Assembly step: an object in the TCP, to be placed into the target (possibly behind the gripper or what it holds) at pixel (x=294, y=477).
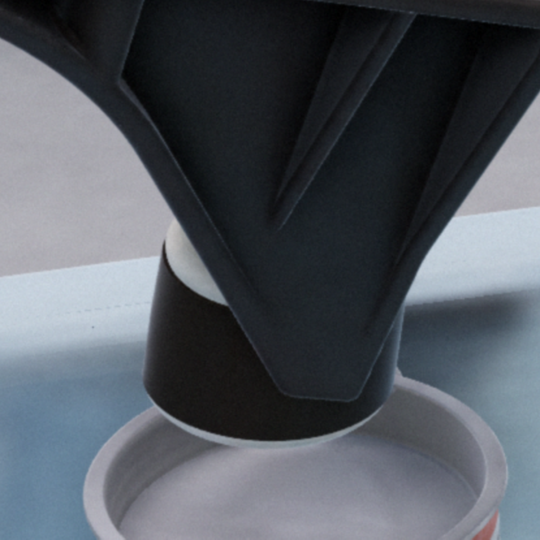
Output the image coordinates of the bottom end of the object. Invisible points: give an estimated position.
(264, 402)
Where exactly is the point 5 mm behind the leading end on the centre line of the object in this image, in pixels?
(267, 375)
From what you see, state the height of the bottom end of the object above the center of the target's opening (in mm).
25.7
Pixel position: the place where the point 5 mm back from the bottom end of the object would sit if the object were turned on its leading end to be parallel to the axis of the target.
(261, 373)
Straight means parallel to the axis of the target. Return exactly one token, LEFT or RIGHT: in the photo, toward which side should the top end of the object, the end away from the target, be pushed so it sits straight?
LEFT
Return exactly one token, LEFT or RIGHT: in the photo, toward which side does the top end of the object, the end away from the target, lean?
RIGHT
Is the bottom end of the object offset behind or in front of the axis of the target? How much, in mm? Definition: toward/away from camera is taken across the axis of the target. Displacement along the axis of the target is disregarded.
19.5 mm in front
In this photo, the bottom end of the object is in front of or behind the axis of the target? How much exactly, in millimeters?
19.5 mm in front
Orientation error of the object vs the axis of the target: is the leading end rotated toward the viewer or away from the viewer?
away
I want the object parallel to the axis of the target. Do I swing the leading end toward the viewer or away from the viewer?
toward
